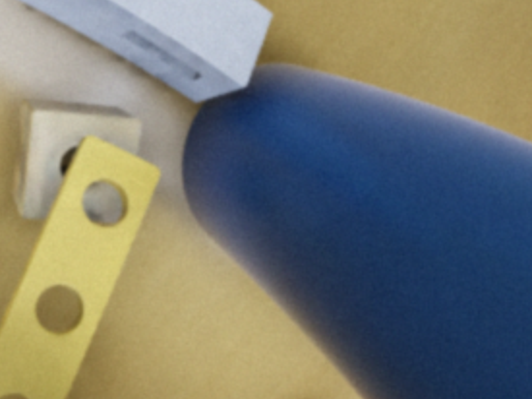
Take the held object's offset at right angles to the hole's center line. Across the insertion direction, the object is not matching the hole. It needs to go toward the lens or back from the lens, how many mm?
Toward the lens, 6 mm.
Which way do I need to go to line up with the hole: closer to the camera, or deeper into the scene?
Closer to the camera.
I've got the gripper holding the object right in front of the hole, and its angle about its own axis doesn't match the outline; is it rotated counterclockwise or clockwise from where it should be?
It's rotated 7° counterclockwise from where it should be.
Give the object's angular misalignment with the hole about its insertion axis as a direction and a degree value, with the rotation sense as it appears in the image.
anticlockwise 7 deg
